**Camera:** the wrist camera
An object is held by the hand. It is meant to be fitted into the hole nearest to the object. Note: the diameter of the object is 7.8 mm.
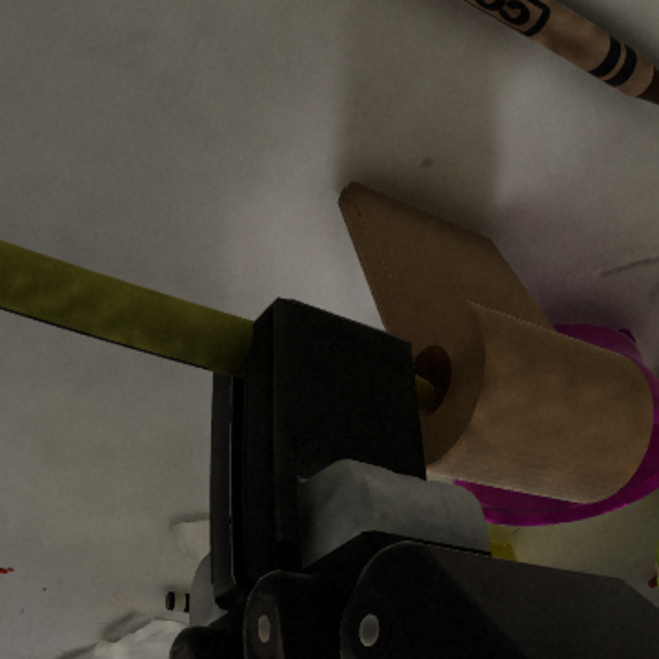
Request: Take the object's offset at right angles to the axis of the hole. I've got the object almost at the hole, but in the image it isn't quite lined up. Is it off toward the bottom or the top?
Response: bottom
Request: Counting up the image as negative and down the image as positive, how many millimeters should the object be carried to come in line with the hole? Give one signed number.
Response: -2.3 mm
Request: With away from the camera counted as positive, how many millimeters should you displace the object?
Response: 2.7 mm
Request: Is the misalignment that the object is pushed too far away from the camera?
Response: No
